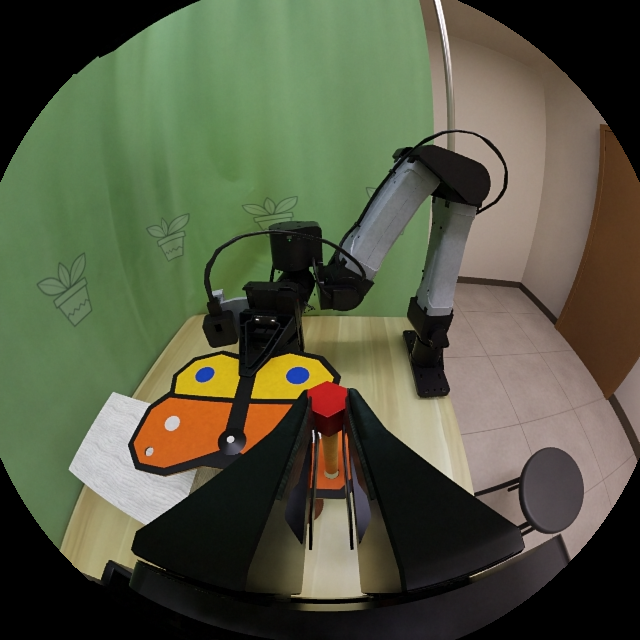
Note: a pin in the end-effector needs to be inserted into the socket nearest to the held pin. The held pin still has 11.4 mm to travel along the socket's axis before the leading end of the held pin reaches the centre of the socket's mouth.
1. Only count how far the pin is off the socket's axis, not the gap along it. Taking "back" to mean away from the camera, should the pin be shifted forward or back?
back
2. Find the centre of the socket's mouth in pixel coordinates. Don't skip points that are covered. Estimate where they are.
(331, 472)
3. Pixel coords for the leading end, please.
(331, 469)
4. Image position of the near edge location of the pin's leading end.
(331, 475)
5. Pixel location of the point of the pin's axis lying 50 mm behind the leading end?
(329, 436)
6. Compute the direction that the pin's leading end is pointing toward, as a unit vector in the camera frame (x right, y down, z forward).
[0.06, 0.81, 0.58]
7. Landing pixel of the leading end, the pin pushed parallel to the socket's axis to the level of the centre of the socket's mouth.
(331, 474)
